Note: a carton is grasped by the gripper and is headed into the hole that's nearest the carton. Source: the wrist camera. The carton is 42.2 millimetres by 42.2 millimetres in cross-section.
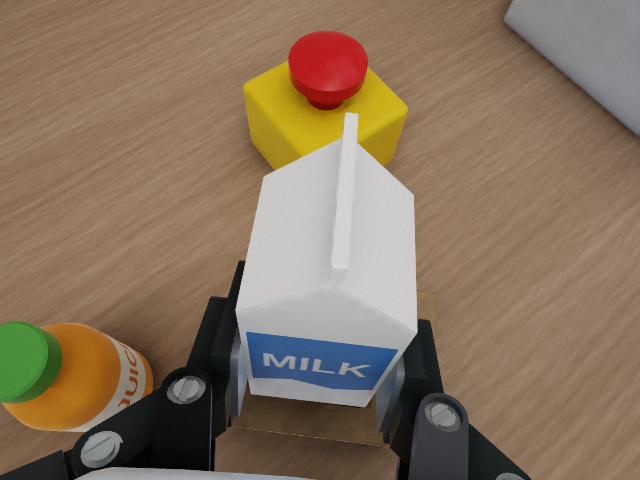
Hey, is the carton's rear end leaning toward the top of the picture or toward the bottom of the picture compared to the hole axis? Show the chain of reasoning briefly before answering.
Bottom at (313,345)
50 mm back along its center line: (325,286)
If it were straight, that would be at (319,313)
The difference has a component of 27.3 px toward the top of the picture
At about 3.35 px/mm, that's 27.3 / 3.35 = 8.1 mm
Its rear end leans asin(8.1 / 50) = 9° that way, so its bottom points toward the bottom of the picture
Answer: Up
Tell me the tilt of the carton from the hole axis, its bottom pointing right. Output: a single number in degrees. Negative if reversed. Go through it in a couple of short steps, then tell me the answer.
Bottom at (313,345)
50 mm back along its center line: (325,286)
If it were straight, that would be at (319,313)
The difference has a component of 6.8 px right
At about 3.45 px/mm, that's 6.8 / 3.45 = 2.0 mm
Its rear end leans asin(2.0 / 50) = 2° that way, so its bottom points left
Answer: -2
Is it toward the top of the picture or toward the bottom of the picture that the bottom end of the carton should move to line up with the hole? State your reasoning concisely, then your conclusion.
Bottom at (313,345), hole at (324,348)
Gap along the axis ≈ 16.9 mm
Pushed straight in, it lands at (312,353)
Its miss has a component of 4.7 px toward the bottom of the picture
Scale that way ≈ 2.41 px/mm
Offset = 4.7 / 2.41 = 2.0 mm
Answer: Up
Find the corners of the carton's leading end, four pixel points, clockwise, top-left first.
(268,290), (369,302), (365,408), (250,394)
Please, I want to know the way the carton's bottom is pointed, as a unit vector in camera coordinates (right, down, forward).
[-0.08, 0.54, 0.84]
